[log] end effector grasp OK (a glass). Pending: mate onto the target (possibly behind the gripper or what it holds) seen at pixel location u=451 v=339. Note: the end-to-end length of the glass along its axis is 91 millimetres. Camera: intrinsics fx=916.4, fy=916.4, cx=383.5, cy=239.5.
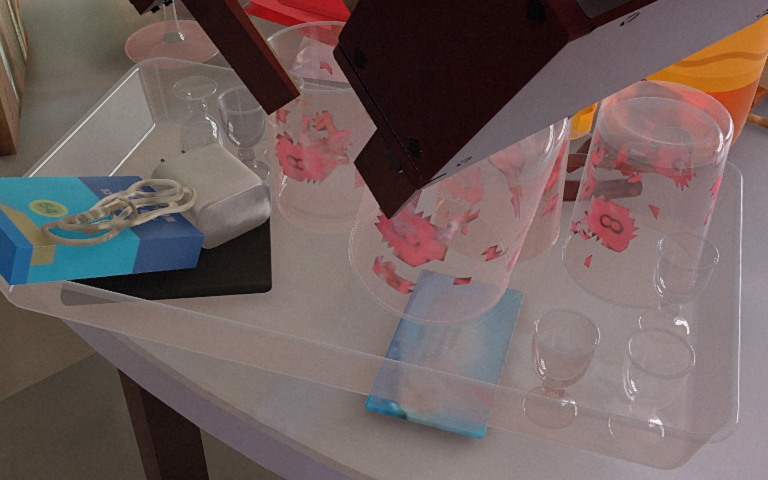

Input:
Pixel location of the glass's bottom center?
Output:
(429, 256)

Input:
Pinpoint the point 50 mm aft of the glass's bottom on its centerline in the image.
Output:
(457, 177)

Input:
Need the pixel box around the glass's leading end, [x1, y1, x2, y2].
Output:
[348, 192, 509, 326]

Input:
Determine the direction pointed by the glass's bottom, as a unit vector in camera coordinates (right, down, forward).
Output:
[-0.17, 0.59, 0.79]

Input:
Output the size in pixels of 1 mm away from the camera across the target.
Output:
1.6

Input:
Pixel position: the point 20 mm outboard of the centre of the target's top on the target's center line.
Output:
(454, 309)

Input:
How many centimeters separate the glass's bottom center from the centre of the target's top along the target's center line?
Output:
6.1 cm

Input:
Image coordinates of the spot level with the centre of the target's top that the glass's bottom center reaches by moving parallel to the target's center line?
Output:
(422, 355)

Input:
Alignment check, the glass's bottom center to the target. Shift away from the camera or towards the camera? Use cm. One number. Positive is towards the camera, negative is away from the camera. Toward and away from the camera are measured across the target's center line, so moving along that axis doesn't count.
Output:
-1.1

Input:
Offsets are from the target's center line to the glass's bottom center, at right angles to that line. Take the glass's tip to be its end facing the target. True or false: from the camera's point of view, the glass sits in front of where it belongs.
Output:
True

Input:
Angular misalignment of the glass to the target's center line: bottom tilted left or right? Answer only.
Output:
left

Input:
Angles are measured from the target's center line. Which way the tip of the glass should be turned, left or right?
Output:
It should be turned to the right.

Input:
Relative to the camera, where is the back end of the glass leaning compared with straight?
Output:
Toward the camera

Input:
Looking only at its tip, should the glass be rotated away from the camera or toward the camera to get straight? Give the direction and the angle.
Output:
Toward the camera, 11°
